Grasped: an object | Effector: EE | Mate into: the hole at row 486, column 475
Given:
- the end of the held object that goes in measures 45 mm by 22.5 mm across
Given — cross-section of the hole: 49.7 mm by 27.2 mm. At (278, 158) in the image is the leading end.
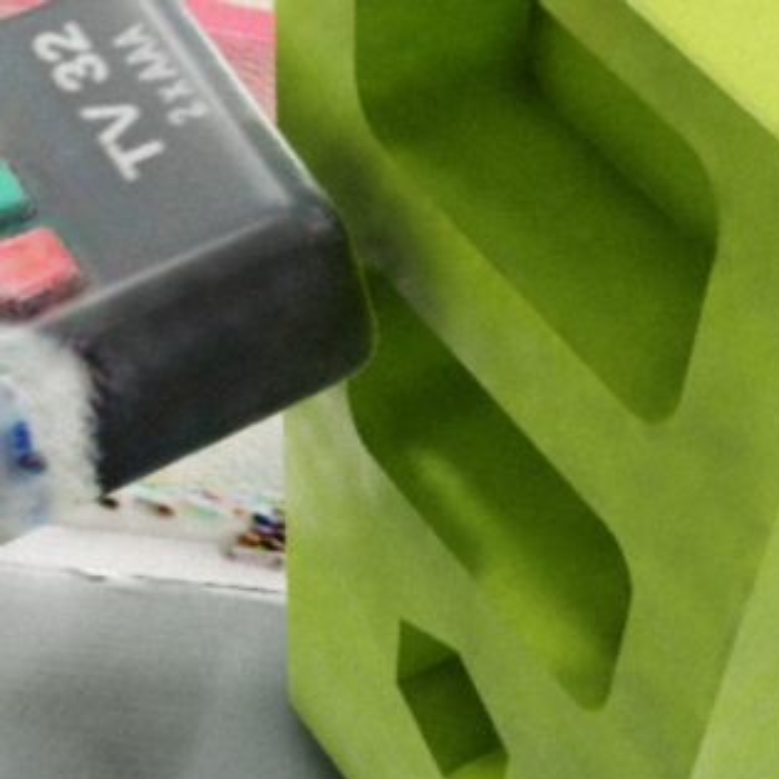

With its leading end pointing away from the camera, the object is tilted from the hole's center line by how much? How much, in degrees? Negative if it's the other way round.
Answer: -13

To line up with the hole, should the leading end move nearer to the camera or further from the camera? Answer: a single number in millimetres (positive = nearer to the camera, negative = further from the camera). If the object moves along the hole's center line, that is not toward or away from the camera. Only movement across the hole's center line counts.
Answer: 9.9

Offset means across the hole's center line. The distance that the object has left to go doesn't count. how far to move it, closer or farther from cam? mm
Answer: closer, 9.9 mm

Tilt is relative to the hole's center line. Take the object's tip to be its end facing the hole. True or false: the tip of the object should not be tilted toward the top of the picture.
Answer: True

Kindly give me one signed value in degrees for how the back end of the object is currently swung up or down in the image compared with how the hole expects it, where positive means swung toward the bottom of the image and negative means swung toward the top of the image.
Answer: +7°
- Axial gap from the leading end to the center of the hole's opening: 3.1 mm
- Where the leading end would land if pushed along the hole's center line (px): (306, 151)
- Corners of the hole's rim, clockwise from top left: (350, 237), (640, 563), (599, 732), (346, 425)
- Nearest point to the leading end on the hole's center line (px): (449, 496)
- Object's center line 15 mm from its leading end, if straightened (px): (133, 195)
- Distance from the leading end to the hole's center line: 38.1 mm
